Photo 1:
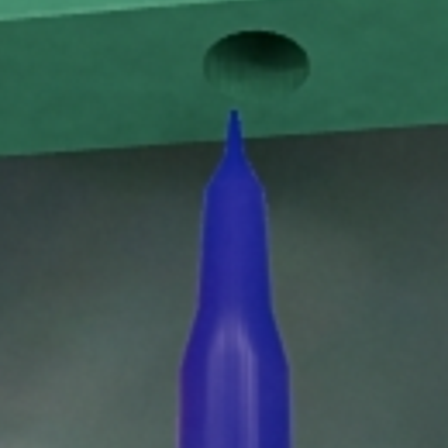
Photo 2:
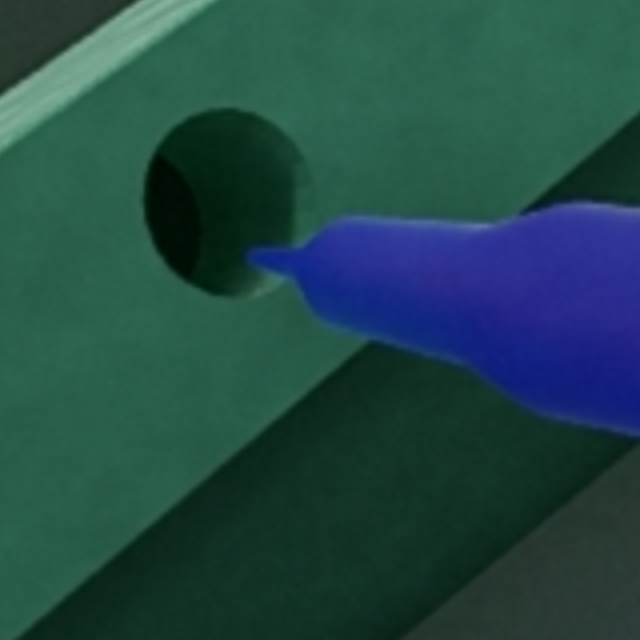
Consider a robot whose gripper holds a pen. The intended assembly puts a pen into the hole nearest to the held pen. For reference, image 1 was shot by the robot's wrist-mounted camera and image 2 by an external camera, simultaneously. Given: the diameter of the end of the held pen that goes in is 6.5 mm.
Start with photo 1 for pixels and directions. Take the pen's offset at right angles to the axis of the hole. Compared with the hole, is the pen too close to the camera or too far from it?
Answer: Too far
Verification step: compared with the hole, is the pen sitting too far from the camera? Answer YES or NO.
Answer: YES
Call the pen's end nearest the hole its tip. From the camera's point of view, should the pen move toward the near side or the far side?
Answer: Toward the near side.
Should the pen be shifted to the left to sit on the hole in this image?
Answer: No
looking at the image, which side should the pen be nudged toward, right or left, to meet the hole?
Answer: right
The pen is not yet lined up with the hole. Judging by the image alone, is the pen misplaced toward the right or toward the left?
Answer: Toward the left
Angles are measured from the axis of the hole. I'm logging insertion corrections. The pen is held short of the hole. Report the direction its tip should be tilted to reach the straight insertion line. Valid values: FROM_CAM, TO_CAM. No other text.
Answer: FROM_CAM
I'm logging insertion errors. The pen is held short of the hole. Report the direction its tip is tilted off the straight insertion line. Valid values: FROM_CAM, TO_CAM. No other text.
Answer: TO_CAM
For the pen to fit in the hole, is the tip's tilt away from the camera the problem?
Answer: No
